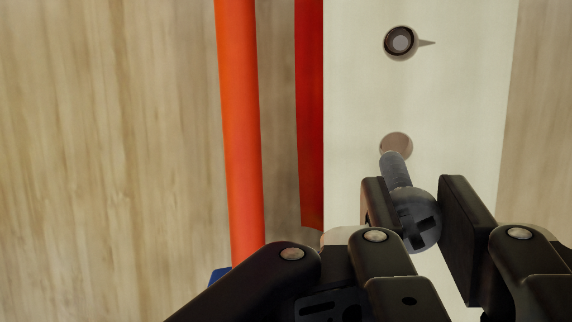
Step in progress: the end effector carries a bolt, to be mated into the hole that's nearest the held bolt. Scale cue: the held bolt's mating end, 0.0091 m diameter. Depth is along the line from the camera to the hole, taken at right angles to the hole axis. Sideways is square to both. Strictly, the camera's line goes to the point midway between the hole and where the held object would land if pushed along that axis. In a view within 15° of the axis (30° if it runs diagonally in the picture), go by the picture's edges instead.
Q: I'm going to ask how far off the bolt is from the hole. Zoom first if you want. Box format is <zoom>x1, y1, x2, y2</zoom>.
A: <zoom>340, 120, 440, 220</zoom>
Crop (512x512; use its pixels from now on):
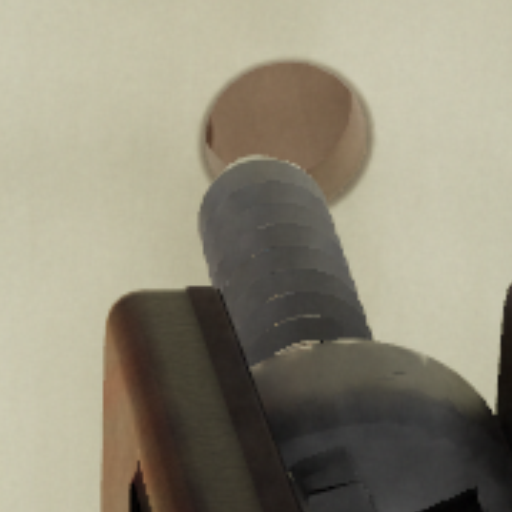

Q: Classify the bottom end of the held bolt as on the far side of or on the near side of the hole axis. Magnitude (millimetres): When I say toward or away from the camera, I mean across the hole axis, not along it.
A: near side, 2.1 mm
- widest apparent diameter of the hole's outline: 163 px
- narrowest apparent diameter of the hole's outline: 149 px
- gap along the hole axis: 13.1 mm
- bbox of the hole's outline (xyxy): [205, 64, 367, 215]
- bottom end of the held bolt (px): (254, 191)

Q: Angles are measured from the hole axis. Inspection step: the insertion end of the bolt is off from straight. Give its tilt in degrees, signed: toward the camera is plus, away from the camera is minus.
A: 4.0°

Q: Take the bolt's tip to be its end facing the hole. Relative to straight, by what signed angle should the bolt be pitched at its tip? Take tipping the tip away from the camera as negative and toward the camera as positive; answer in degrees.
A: -4.0°

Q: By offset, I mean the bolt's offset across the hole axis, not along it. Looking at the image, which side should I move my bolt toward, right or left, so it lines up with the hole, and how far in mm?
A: Right, 3.3 mm

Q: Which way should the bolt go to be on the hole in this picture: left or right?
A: right
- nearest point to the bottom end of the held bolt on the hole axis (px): (308, 202)
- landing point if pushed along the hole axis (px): (235, 130)
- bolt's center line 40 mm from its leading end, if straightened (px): (328, 429)
